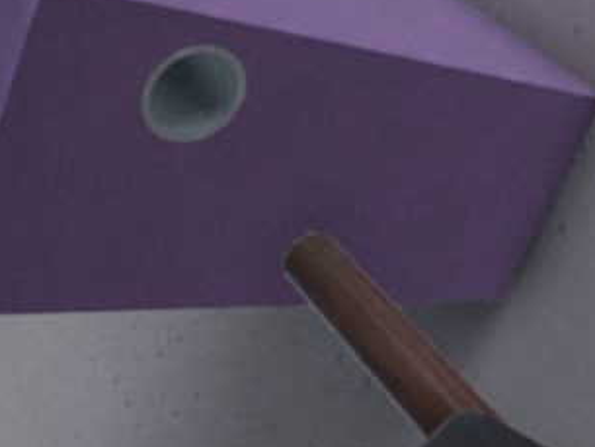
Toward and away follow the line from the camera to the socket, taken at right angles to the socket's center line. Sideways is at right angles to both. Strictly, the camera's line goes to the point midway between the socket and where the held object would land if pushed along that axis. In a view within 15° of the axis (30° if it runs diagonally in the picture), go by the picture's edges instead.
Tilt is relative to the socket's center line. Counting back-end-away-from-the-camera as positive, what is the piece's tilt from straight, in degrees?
14 degrees
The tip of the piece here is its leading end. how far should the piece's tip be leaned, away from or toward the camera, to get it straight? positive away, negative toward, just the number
+14°
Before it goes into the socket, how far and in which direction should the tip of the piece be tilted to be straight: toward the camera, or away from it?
14° away from the camera
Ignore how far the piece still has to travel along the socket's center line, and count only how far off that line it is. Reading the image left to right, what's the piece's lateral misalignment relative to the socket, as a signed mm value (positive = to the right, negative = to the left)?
-2.1 mm
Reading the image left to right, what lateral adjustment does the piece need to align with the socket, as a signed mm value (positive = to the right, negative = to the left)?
+2.1 mm
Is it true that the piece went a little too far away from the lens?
Yes
